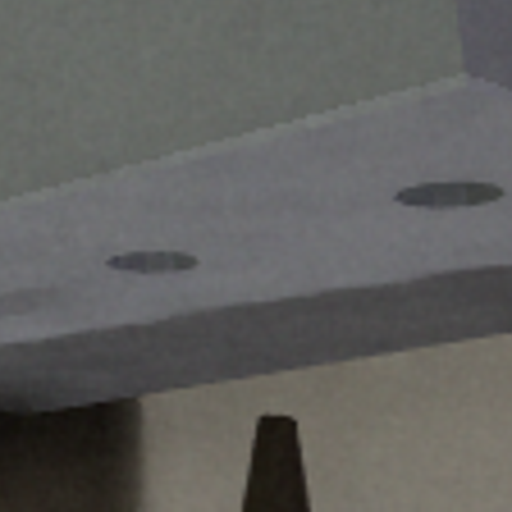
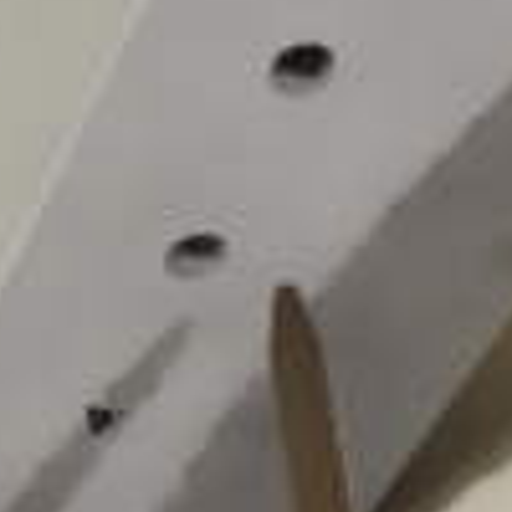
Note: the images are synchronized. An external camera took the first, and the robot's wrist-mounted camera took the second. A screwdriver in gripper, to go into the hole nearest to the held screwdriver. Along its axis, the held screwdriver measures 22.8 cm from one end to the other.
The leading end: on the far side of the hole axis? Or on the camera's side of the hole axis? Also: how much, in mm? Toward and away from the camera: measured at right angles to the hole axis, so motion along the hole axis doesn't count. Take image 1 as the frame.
camera's side, 1.5 mm

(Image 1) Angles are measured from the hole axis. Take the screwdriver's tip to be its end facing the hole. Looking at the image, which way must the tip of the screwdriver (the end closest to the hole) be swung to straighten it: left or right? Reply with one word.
left

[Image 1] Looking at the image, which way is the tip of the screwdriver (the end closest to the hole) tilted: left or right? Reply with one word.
right

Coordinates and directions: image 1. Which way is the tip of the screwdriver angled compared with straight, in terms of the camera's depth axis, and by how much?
Away from the camera, 8°

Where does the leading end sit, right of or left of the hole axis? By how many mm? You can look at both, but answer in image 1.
right, 7.3 mm

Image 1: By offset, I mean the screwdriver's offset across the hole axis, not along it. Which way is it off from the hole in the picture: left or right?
Right

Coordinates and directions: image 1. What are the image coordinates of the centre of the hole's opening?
[153, 262]

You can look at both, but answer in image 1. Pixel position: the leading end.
[276, 419]

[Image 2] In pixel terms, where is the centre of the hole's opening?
[196, 256]

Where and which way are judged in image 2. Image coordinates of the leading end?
[285, 292]

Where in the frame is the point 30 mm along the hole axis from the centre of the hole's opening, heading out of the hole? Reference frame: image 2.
[274, 491]

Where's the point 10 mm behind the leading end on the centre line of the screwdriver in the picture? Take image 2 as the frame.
[298, 366]

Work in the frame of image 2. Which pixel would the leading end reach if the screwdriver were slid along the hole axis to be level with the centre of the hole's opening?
[256, 214]

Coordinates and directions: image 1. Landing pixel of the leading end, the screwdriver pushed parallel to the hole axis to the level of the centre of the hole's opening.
[262, 254]
